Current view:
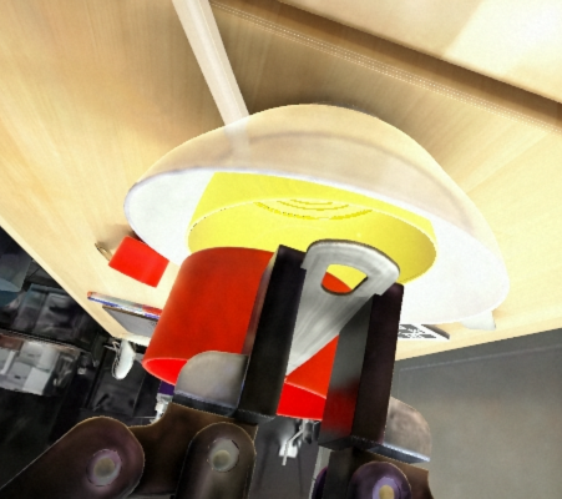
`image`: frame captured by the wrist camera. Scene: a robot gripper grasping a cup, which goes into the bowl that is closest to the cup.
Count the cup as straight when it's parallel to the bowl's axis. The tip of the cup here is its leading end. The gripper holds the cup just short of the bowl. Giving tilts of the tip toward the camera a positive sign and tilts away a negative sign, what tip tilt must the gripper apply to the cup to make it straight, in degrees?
+6.2°
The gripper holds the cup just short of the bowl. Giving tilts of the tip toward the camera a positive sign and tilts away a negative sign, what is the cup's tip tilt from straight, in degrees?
-6.2°
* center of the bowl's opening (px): [309, 268]
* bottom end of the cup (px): [272, 289]
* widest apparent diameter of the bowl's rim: 380 px
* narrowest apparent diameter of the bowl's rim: 128 px
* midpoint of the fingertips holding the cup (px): [329, 279]
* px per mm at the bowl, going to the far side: 0.7
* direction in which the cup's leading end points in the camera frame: [0.22, -0.87, 0.45]
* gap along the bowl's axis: 14 mm
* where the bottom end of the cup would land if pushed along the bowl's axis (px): [279, 260]
